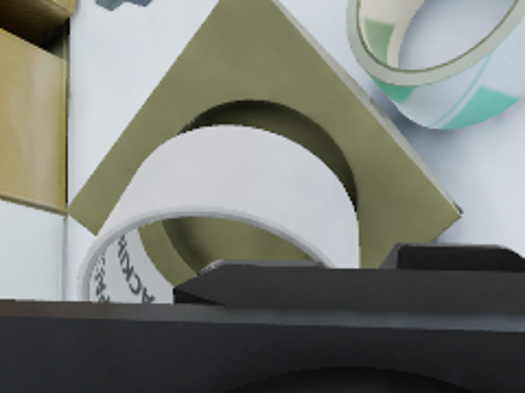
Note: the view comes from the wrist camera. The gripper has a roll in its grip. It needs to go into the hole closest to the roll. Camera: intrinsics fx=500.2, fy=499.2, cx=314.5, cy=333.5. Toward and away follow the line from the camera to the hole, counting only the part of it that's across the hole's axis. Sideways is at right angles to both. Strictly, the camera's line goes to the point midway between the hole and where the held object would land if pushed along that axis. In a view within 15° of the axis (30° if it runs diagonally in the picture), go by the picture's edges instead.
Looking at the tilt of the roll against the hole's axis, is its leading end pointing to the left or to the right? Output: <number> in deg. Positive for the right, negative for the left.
-7
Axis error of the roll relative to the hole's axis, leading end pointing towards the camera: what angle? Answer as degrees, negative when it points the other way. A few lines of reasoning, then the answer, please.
If it were straight, the roll would be seen about 23° from end-on
It's seen about 36° from end-on
Its back end leans 36 - 23 = 13° further from the camera, so its leading end points nearer to the camera
Final answer: 13
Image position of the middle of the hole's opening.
(257, 209)
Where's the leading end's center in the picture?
(243, 239)
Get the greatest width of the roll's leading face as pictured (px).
236
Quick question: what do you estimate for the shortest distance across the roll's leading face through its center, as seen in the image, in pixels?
191
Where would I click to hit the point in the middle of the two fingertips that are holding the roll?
(352, 324)
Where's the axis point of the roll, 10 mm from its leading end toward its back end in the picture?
(239, 255)
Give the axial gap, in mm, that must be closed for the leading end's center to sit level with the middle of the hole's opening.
Hard to tell at this size: about 28 to 51 mm. A closer look would help.
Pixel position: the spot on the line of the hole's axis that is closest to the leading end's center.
(243, 237)
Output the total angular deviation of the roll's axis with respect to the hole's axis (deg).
14
